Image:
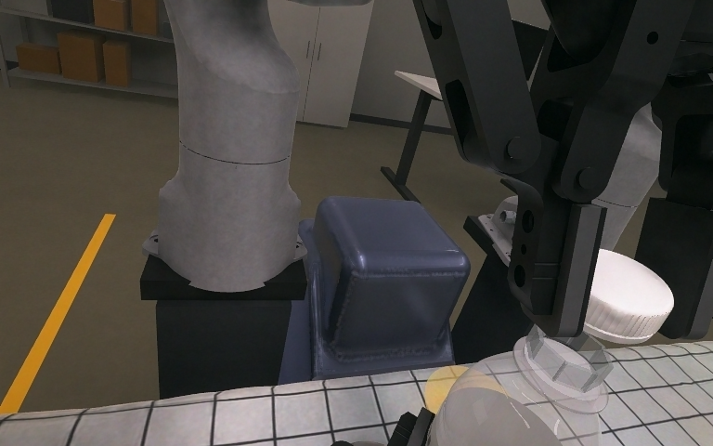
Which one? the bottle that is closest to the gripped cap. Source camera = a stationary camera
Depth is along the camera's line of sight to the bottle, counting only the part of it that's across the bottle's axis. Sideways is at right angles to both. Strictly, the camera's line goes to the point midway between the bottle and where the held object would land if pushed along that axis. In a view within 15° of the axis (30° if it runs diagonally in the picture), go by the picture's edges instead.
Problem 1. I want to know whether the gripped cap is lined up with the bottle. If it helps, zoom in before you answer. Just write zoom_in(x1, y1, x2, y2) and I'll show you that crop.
zoom_in(480, 240, 680, 440)
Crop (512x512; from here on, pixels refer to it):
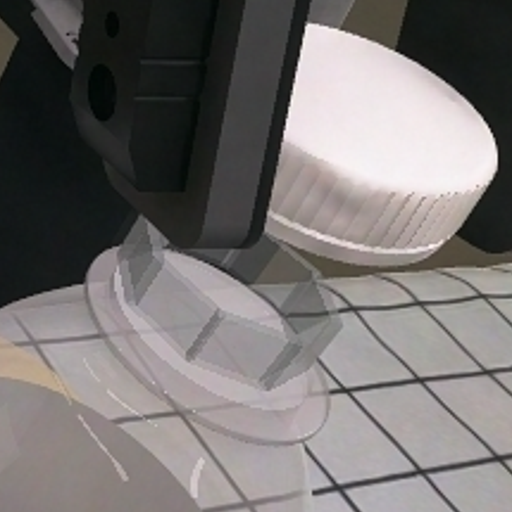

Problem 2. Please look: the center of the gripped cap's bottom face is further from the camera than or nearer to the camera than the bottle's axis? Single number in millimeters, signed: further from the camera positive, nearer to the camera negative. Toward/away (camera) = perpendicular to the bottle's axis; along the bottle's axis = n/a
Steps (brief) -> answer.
Leading end at [303, 168], bottle at [239, 265]
Gap along the axis ≈ 15.9 mm
Pushed straight on, it lands at [238, 261]
Its miss has a component of 2.6 px further from the camera
Scale that way ≈ 4.07 px/mm
Offset = 2.6 / 4.07 = 0.6 mm
Final answer: +0.6

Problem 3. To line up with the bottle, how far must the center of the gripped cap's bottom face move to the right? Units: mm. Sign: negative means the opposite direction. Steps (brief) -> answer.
Leading end at [303, 168], bottle at [239, 265]
Gap along the axis ≈ 15.9 mm
Pushed straight on, it lands at [238, 261]
Its miss has a component of 2.9 px to the left
Scale that way ≈ 9.41 px/mm
Offset = 2.9 / 9.41 = 0.3 mm
Final answer: +0.3

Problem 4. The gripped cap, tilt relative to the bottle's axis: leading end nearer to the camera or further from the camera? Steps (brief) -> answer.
If it were straight, the gripped cap would be seen about 65° from end-on
It's seen about 56° from end-on
Its back end leans 65 - 56 = 9° nearer to the camera, so its leading end points further from the camera
Final answer: Further

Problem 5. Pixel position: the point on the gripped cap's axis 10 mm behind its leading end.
[340, 106]

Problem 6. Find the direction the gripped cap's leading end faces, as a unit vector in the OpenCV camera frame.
[-0.07, 0.83, 0.55]

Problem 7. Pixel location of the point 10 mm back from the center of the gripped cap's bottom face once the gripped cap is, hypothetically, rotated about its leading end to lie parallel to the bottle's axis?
[348, 103]
